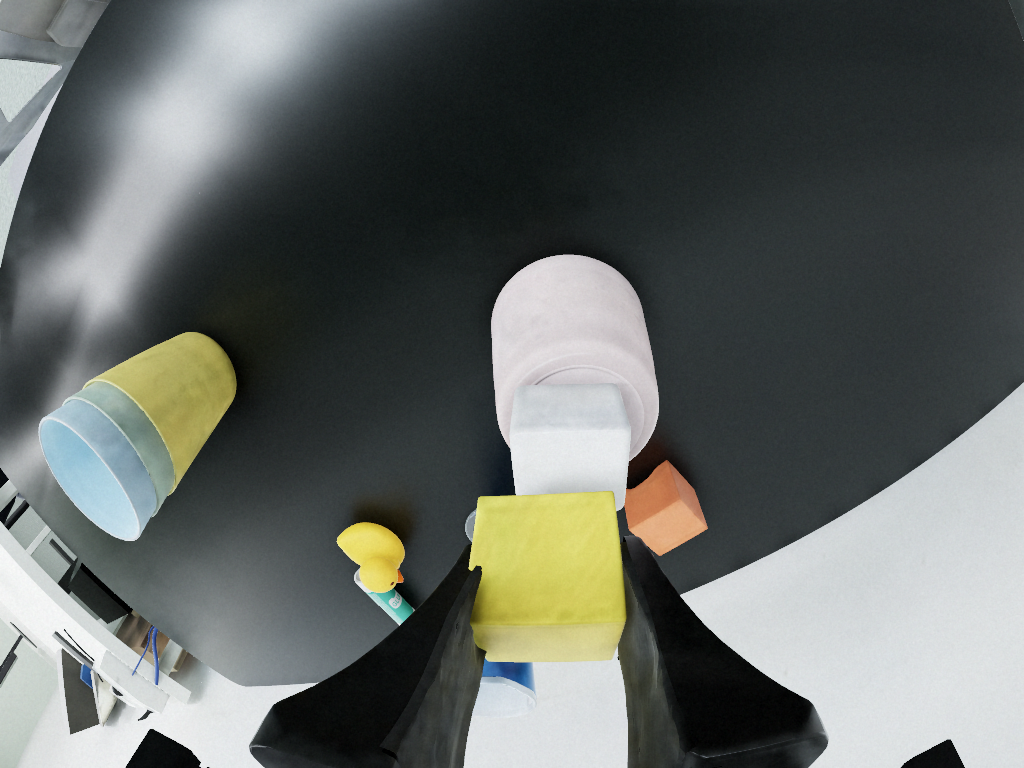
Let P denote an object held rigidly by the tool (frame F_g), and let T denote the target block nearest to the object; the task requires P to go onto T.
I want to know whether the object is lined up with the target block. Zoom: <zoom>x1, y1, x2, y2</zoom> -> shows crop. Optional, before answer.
<zoom>370, 378, 760, 768</zoom>
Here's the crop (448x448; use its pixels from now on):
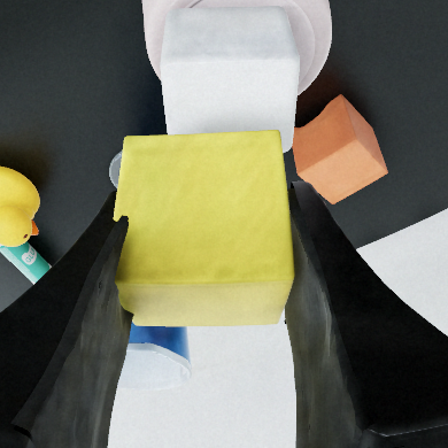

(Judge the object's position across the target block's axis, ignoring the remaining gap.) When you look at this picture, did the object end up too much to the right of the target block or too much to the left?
left

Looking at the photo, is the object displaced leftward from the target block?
Yes

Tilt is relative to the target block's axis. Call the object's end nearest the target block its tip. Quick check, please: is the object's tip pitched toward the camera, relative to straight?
Yes

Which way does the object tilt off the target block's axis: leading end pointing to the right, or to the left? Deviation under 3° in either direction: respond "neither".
neither

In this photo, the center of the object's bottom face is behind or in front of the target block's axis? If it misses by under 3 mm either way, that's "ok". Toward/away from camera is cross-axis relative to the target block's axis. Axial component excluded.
Behind

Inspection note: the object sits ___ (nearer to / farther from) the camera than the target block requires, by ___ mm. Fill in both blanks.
Farther from, 8 mm

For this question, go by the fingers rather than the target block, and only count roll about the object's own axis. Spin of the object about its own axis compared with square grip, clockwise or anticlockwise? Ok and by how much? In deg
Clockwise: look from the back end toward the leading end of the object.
1° anticlockwise
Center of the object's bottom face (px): [205, 172]
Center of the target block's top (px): [230, 113]
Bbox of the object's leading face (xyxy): [122, 127, 280, 206]
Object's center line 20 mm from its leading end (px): [204, 248]
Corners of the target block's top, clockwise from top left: [160, 64], [300, 59], [290, 155], [170, 159]
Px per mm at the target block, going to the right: 4.0
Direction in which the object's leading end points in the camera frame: [0.06, -0.65, 0.76]
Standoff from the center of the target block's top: 13 mm
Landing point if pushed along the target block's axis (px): [205, 136]
